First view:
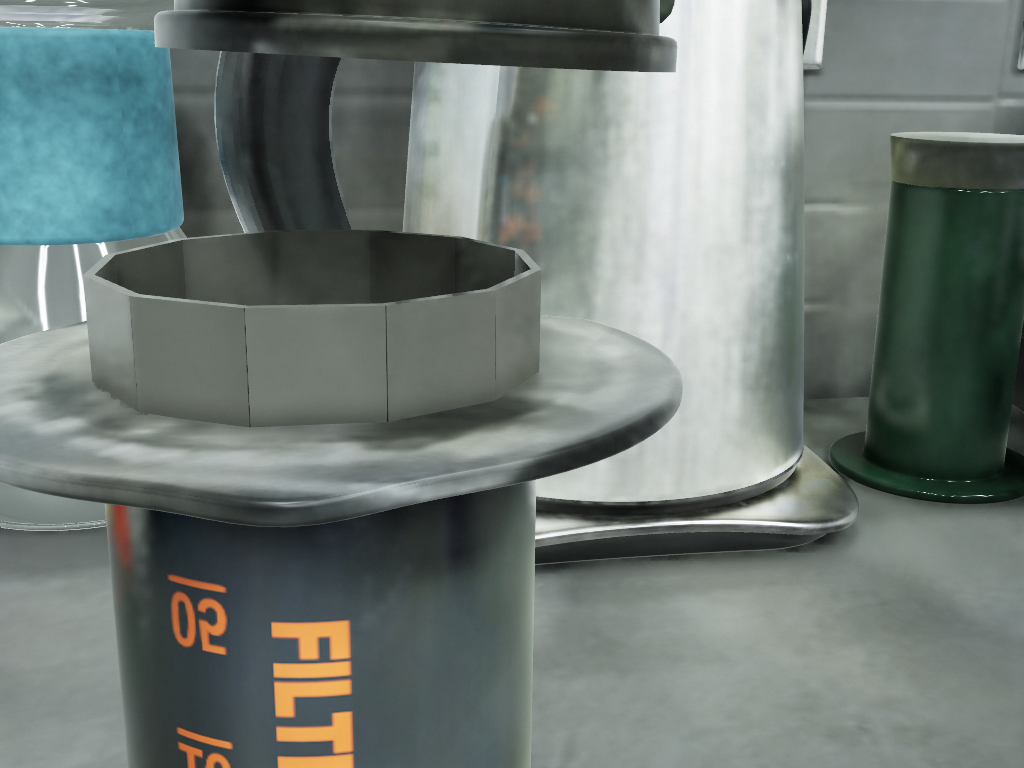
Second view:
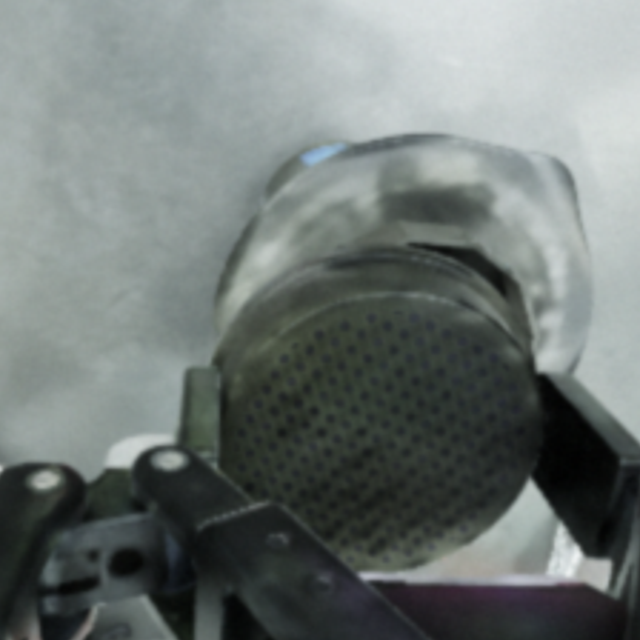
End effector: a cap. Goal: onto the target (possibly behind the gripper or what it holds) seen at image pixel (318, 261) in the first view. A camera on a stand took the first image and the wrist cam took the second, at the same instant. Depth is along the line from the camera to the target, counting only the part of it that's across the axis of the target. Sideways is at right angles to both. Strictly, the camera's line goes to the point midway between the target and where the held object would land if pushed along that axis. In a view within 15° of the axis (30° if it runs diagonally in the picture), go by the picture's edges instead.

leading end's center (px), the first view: (419, 63)
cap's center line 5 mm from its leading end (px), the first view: (420, 27)
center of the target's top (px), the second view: (415, 357)
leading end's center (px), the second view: (364, 407)
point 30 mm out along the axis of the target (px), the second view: (449, 413)
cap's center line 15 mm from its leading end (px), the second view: (377, 440)
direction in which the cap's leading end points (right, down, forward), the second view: [-0.01, -0.50, 0.87]
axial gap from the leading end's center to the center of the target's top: 27.3 mm
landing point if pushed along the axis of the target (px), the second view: (344, 357)
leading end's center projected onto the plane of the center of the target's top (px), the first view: (421, 248)

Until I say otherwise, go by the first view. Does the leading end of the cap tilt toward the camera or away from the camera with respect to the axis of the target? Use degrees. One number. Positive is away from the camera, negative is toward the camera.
-1

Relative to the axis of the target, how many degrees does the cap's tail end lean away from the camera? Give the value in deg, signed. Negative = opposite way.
1

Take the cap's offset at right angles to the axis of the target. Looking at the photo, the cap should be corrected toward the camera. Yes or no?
Yes

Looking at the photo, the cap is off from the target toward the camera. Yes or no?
No

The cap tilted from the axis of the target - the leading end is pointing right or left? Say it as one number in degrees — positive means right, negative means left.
-2

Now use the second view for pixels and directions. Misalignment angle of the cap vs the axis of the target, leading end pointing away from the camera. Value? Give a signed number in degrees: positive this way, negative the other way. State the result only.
1

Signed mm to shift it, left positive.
-15.9 mm
